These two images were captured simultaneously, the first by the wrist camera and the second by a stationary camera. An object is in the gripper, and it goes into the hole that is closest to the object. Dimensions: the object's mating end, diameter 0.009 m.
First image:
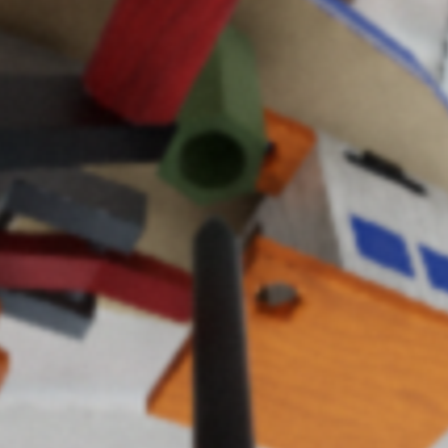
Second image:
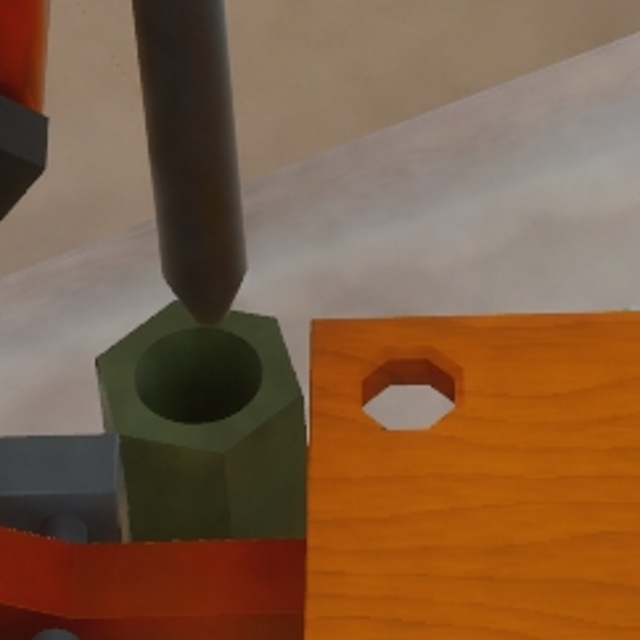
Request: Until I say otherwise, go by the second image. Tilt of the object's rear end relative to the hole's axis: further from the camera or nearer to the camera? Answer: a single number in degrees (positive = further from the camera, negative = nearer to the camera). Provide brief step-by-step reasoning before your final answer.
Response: Leading end at (209, 312)
30 mm back along its center line: (188, 105)
If it were straight, that would be at (188, 105)
The difference has a component of 0.1 px further from the camera
At about 7.07 px/mm, that's 0.1 / 7.07 = 0.0 mm
Its rear end leans asin(0.0 / 30) = 0° that way
=> 0
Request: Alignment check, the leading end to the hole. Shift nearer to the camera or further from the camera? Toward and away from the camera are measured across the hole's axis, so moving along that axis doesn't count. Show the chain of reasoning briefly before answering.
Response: The second image: leading end at (209, 312), hole at (198, 375)
The first image: leading end at (214, 222), hole at (211, 160)
Let g be the gap along the axis, d the offset away from the second image's camera, and s the offset to the right in the second image
s ≈ 1.8 mm
In the second image it looks 6.4 mm out along the axis: 0.67 g + 0.74 d = 6.4
In the first image it looks 11.7 mm out along the axis: 0.54 g - 0.77 d + 0.33 s = 11.7
Solving: g = 14.4 mm, d = -4.4 mm
=> Further
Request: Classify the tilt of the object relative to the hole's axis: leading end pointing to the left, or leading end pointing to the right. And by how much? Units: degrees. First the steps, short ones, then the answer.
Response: Leading end at (209, 312)
30 mm back along its center line: (188, 105)
If it were straight, that would be at (188, 105)
The difference has a component of 0.4 px to the right
At about 10.1 px/mm, that's 0.4 / 10.1 = 0.0 mm
Its rear end leans asin(0.0 / 30) = 0° that way
=> 0°
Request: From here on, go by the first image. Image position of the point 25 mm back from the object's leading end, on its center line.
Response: (218, 313)
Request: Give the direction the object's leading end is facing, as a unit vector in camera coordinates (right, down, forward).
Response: [-0.02, -0.67, 0.74]
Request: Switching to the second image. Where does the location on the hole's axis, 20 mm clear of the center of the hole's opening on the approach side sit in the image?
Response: (184, 245)
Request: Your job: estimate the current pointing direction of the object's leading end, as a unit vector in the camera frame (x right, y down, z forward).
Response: [0.07, 0.69, 0.72]
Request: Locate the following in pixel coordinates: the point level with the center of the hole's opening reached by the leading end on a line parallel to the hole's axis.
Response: (218, 403)
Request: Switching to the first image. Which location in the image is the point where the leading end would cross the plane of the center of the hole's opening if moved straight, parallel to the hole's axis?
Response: (212, 180)
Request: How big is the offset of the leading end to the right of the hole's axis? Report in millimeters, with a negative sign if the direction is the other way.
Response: 0.0
